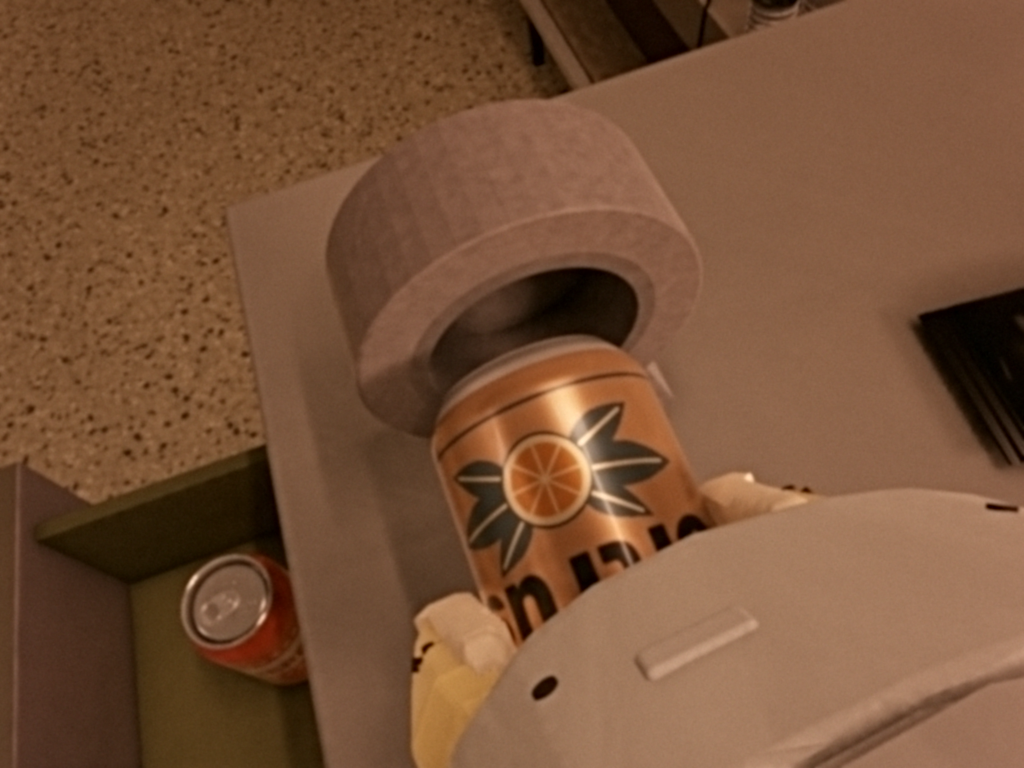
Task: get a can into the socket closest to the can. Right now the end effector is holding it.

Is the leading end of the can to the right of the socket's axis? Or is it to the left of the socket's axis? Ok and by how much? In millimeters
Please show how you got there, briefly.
Leading end at [525, 381], socket at [535, 344]
Gap along the axis ≈ 9.3 mm
Pushed straight in, it lands at [514, 356]
Its miss has a component of 23.9 px to the left
Scale that way ≈ 3.35 px/mm
Offset = 23.9 / 3.35 = 7.1 mm
Answer: left, 7.1 mm
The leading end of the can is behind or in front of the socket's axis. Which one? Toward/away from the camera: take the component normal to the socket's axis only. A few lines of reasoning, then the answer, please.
Leading end at [525, 381], socket at [535, 344]
Gap along the axis ≈ 9.3 mm
Pushed straight in, it lands at [514, 356]
Its miss has a component of 2.1 px away from the viewer
Scale that way ≈ 1.77 px/mm
Offset = 2.1 / 1.77 = 1.2 mm
Answer: behind
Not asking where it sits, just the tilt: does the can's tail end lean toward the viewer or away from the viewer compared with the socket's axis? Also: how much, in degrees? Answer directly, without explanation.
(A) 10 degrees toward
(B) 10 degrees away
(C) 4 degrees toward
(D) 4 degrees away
B
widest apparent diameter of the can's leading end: 183 px
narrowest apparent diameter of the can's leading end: 62 px
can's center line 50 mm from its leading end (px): [590, 542]
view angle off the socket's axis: 58 degrees
